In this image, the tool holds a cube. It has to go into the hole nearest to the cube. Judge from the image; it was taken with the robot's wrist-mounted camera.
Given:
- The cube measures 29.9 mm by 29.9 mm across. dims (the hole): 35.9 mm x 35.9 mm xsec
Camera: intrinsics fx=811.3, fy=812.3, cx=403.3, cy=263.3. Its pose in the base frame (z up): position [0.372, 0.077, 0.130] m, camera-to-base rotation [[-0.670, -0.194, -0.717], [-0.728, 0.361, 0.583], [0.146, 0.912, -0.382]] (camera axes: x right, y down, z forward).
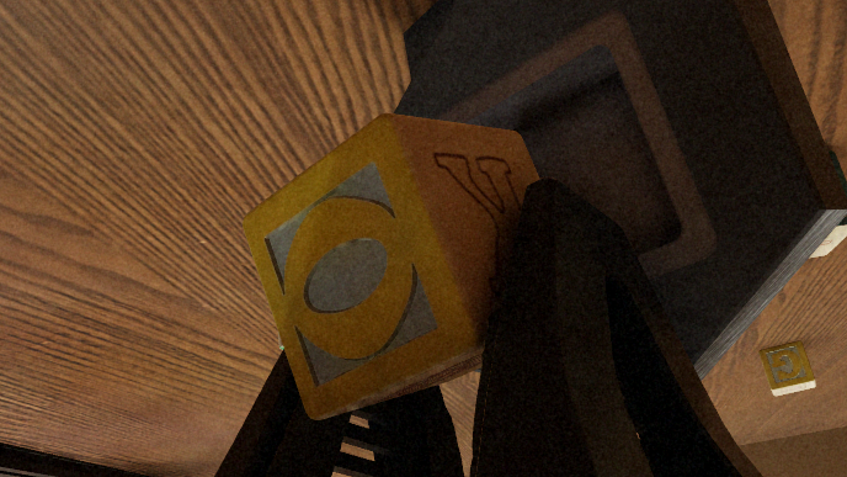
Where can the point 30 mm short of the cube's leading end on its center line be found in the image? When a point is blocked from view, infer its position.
(346, 274)
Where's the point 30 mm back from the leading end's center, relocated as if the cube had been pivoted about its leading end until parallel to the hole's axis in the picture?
(348, 274)
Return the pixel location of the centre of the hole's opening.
(554, 181)
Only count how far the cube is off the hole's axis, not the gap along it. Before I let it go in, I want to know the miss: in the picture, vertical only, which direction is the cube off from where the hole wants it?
Down
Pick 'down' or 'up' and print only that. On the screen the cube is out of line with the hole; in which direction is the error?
down
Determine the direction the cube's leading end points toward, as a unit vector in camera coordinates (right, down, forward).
[0.62, -0.06, 0.79]
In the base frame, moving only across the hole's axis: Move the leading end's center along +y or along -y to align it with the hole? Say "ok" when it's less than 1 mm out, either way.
-y
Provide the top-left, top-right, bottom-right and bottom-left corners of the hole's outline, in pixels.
(444, 135), (605, 39), (686, 236), (507, 308)
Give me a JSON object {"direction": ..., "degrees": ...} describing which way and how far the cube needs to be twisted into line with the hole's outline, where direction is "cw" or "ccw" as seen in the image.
{"direction": "cw", "degrees": 3}
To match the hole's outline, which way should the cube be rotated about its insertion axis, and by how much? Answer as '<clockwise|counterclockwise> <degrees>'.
clockwise 3
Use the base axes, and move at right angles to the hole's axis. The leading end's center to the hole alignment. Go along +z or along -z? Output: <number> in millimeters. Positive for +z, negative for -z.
-11.6
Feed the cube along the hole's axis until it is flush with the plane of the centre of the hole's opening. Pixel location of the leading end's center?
(557, 252)
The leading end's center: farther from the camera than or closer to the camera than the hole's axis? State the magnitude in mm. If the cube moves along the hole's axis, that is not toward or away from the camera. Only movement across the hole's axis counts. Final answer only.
Closer, 0.5 mm
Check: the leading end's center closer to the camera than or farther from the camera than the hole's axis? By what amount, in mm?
Closer, 0.5 mm
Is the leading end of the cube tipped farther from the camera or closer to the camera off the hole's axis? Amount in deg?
Closer, 1 degree
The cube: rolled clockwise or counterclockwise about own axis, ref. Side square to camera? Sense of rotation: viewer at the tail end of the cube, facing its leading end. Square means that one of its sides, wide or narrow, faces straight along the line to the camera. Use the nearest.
Counterclockwise
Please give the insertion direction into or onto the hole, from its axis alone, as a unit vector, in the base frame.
[-0.96, 0.00, -0.27]
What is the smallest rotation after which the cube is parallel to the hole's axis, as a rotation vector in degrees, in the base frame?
[0, 0, -1]
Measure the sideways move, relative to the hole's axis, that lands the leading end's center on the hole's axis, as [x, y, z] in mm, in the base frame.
[3.2, -4.3, -11.6]
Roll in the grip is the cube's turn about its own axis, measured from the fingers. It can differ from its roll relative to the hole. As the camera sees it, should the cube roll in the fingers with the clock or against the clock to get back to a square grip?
with the clock
